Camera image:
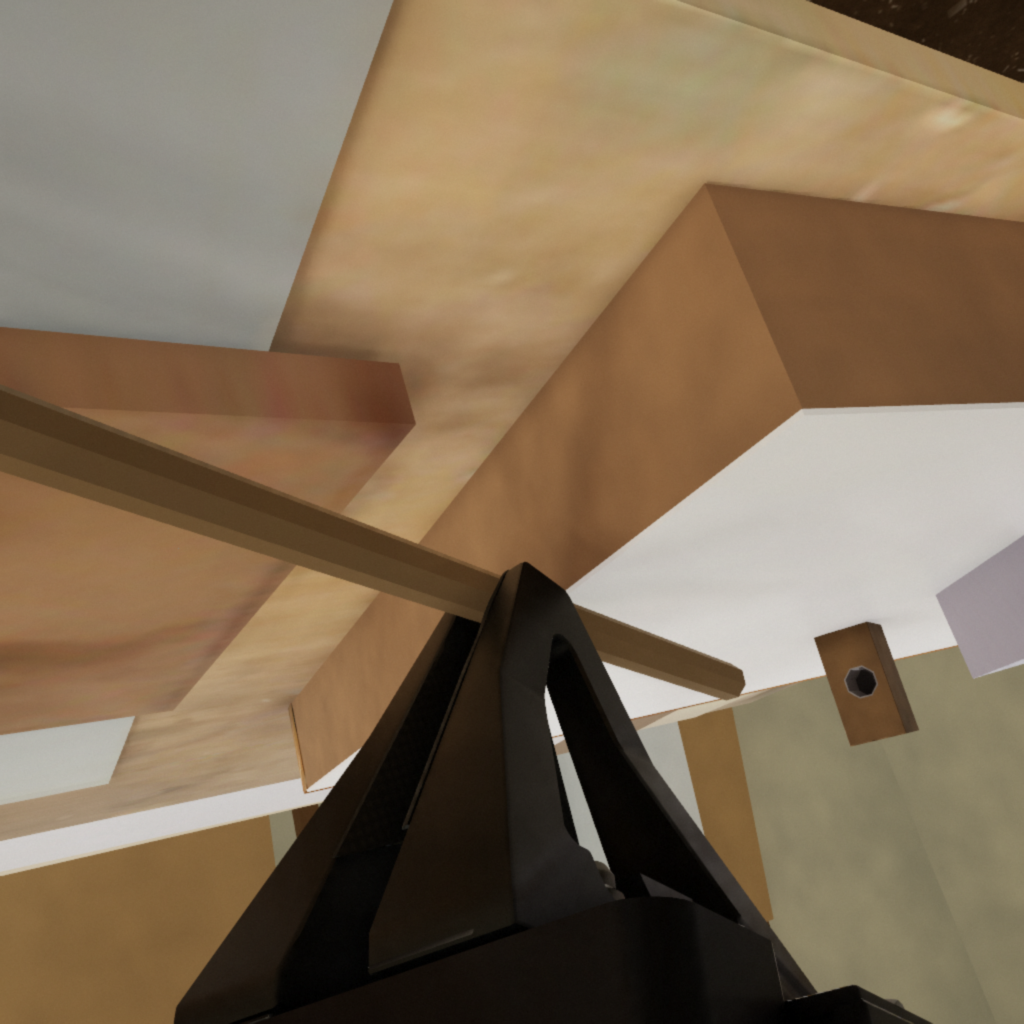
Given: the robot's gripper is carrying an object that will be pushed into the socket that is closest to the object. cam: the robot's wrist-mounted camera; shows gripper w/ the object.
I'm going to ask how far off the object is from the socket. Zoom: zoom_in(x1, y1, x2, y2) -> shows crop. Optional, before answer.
zoom_in(590, 510, 890, 810)
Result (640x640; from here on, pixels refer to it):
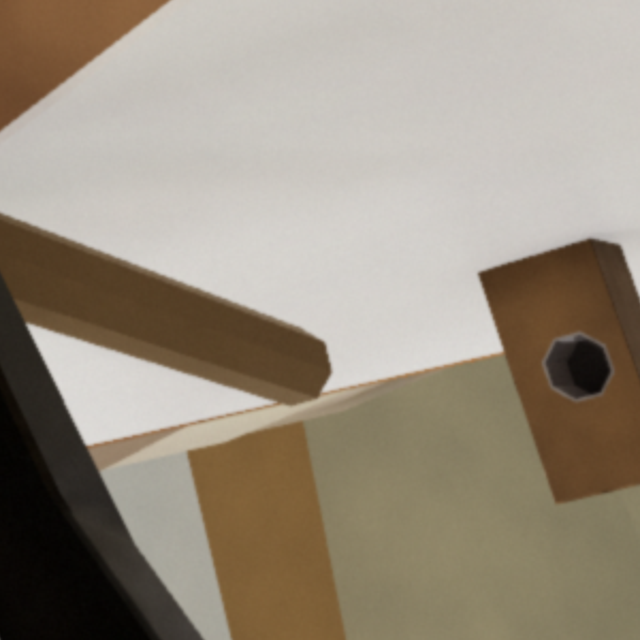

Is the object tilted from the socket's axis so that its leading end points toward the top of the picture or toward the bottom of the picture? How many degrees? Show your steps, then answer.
Leading end at (295, 367)
50 mm back along its center line: (61, 285)
If it were straight, that would be at (109, 369)
The difference has a component of 84.4 px toward the top of the picture
At about 10.48 px/mm, that's 84.4 / 10.48 = 8.1 mm
Its rear end leans asin(8.1 / 50) = 9° that way, so its leading end points toward the bottom of the picture
Answer: 9 degrees down

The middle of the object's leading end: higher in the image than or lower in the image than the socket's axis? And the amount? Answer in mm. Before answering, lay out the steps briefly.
Leading end at (295, 367), socket at (577, 366)
Gap along the axis ≈ 125.3 mm
Pushed straight in, it lands at (558, 364)
Its miss has a component of 2.5 px toward the top of the picture
Scale that way ≈ 6.02 px/mm
Offset = 2.5 / 6.02 = 0.4 mm
Answer: 0.4 mm higher

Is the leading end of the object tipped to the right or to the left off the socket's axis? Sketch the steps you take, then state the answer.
Leading end at (295, 367)
50 mm back along its center line: (61, 285)
If it were straight, that would be at (109, 369)
The difference has a component of 50.4 px to the left
At about 9.35 px/mm, that's 50.4 / 9.35 = 5.4 mm
Its rear end leans asin(5.4 / 50) = 6° that way, so its leading end points to the right
Answer: Right

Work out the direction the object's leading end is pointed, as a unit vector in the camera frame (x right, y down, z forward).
[0.63, 0.30, 0.72]

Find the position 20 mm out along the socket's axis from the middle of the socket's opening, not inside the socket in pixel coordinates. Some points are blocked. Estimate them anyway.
(548, 367)

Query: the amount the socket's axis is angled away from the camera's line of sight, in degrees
13
